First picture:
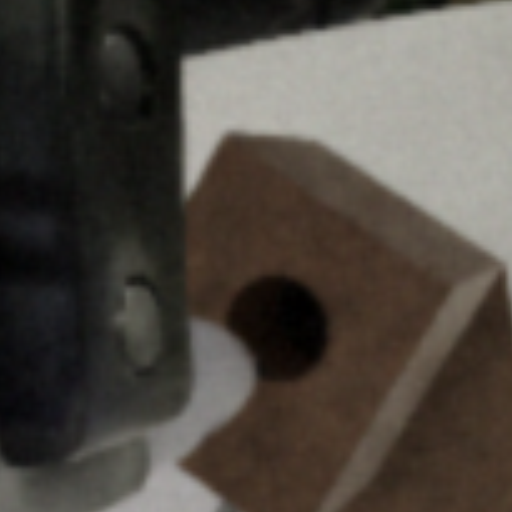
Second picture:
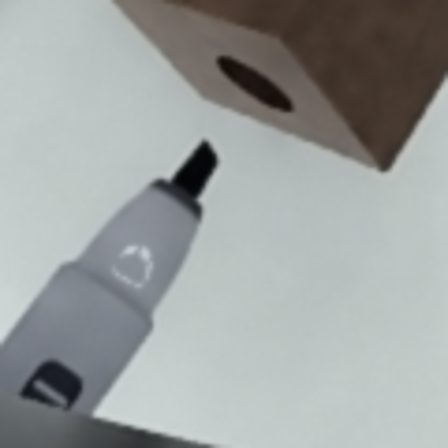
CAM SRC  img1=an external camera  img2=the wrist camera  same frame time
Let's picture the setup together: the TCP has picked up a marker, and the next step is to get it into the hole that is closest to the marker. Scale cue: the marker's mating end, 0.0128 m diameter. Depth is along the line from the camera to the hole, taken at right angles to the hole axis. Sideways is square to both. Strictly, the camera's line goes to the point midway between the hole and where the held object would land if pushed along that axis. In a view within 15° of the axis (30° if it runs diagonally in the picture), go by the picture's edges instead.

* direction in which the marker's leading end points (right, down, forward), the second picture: [0.58, -0.74, 0.34]
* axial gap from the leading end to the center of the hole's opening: 11.1 mm
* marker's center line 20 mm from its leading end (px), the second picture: (135, 256)
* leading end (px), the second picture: (212, 148)
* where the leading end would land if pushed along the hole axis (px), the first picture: (284, 351)
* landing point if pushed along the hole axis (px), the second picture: (253, 89)
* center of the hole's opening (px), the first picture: (276, 329)
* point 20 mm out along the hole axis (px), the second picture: (178, 194)
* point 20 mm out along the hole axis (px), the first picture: (213, 352)
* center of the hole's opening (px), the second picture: (254, 84)
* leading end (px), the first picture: (252, 365)
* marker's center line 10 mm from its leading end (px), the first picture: (216, 371)
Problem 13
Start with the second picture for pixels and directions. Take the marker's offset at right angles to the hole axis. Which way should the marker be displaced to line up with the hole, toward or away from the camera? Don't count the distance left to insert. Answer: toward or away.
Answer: toward
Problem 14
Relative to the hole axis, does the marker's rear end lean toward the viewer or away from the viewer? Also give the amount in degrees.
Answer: 5° toward
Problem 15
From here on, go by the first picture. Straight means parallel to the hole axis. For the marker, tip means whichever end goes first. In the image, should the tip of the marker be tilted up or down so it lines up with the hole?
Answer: up
